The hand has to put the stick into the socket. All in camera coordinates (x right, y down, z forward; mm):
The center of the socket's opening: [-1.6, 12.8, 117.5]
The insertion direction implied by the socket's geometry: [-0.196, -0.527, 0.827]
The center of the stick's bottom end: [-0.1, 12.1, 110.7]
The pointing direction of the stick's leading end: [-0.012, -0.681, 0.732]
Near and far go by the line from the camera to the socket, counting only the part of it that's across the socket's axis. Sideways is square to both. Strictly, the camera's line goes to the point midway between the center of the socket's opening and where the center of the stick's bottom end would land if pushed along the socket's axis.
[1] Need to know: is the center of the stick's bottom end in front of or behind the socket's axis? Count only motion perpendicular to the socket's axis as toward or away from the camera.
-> In front
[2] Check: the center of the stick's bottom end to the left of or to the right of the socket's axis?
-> Right
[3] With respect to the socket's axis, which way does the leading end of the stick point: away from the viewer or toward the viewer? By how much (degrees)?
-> 8° toward
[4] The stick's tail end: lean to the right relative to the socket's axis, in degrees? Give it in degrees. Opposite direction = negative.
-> -13
